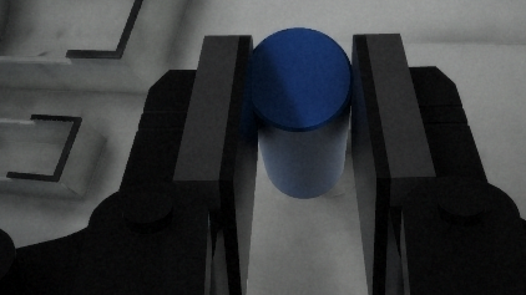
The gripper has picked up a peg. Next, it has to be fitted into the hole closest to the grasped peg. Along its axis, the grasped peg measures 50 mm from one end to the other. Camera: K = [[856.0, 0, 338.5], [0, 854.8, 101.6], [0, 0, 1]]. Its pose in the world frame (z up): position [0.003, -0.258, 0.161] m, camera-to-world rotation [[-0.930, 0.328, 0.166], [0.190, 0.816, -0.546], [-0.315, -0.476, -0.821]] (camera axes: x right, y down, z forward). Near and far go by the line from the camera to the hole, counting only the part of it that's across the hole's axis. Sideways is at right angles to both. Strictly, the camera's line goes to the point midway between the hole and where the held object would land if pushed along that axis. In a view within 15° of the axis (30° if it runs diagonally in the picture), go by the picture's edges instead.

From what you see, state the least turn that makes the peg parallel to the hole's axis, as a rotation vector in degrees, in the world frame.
[16, 17, 0]
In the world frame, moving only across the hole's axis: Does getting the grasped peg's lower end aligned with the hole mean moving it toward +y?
No
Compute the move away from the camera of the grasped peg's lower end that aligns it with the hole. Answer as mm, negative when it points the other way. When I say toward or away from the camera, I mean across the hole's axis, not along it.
7.6
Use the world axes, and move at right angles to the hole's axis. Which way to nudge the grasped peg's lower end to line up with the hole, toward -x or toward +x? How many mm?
1.2 mm -x
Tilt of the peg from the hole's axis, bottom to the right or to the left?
Left
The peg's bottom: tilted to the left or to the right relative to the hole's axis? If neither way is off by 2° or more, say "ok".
Left
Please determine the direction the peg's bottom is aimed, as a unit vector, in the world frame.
[0.28, -0.28, -0.92]
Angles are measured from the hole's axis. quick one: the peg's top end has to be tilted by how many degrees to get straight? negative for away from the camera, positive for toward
-22°
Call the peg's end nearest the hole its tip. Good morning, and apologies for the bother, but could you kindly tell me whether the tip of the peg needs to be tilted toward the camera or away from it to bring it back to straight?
Toward
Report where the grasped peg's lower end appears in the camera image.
x=304, y=160
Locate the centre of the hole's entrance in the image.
x=332, y=160
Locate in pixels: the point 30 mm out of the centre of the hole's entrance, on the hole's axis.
x=283, y=96
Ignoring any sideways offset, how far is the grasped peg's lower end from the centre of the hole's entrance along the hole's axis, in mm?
19.1 mm
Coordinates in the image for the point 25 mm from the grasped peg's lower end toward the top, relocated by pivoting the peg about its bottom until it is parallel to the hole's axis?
x=255, y=100
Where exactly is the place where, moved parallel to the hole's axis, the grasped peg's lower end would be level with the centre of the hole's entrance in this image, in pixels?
x=334, y=196
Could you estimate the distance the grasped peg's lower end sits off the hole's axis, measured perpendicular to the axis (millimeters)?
8.8
